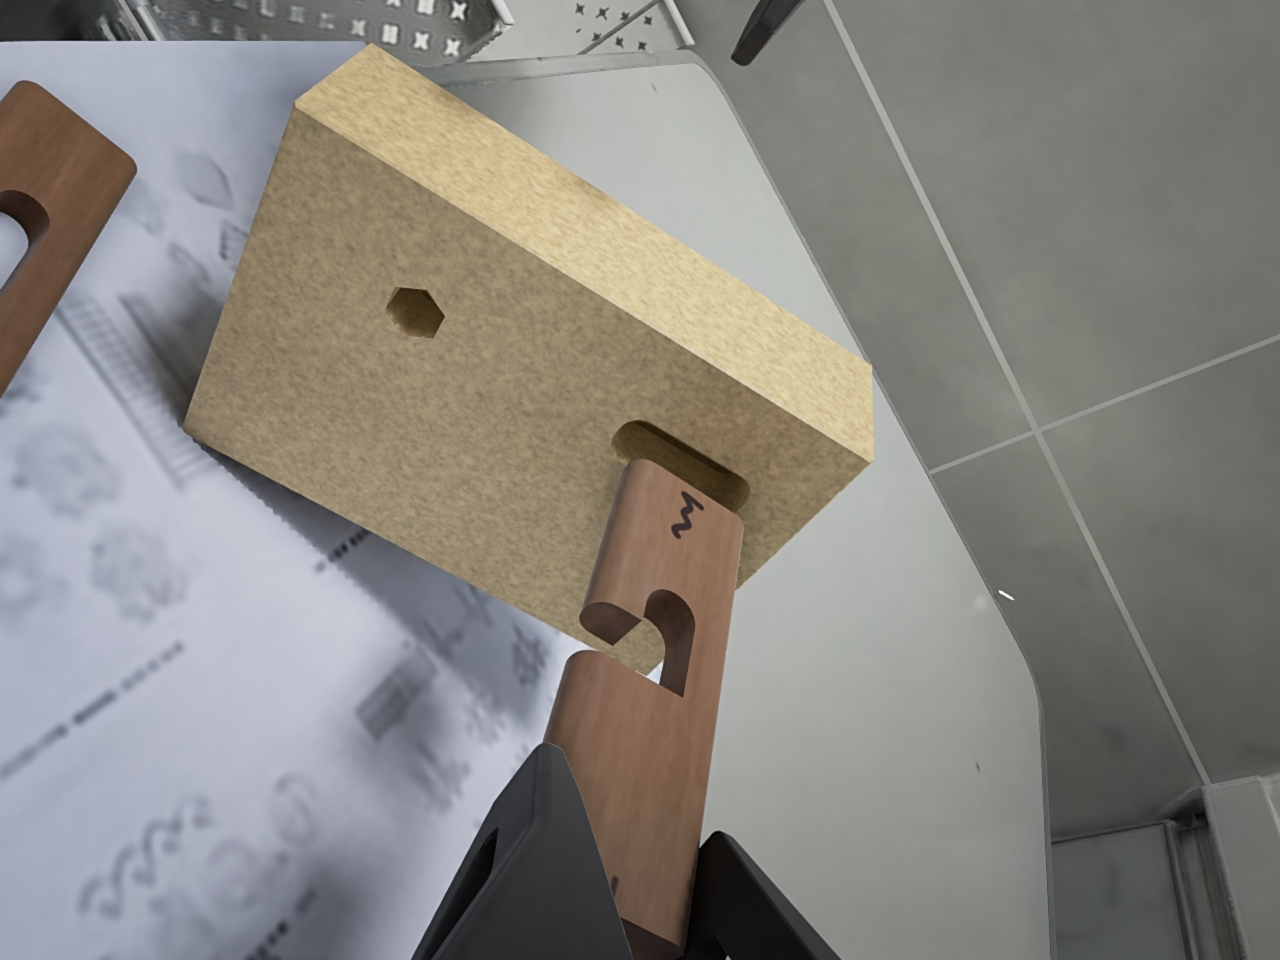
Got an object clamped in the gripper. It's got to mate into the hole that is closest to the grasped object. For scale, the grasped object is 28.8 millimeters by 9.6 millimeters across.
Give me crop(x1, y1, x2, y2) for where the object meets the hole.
crop(420, 380, 1000, 960)
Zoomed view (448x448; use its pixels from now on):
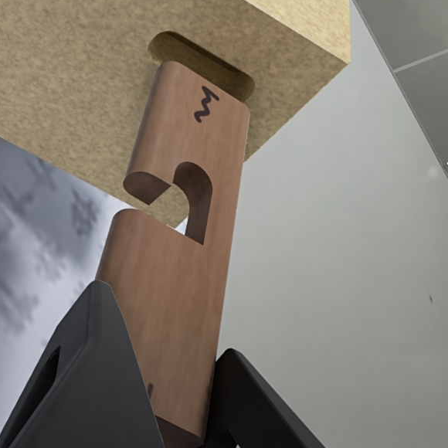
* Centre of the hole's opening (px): [201, 68]
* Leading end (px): [203, 94]
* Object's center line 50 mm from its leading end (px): [171, 244]
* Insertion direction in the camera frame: [0.17, -0.63, 0.76]
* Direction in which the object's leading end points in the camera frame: [0.17, -0.64, 0.75]
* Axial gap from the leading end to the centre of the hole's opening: 6.8 mm
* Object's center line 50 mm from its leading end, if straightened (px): [172, 241]
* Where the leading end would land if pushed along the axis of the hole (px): [206, 78]

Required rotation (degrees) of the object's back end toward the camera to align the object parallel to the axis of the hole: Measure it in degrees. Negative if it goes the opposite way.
1.3

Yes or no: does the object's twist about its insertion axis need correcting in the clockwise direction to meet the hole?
No

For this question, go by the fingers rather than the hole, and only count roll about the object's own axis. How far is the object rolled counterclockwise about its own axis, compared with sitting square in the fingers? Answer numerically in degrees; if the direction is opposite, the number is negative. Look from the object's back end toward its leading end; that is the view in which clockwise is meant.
-1.5

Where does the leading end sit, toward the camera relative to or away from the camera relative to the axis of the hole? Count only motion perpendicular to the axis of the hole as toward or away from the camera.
Away

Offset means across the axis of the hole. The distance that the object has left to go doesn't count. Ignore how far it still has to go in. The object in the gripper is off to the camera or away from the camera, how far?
Away from the camera, 3.0 mm.

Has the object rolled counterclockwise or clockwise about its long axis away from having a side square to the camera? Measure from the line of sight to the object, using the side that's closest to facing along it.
Clockwise
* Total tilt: 1.3°
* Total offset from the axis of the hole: 3.5 mm
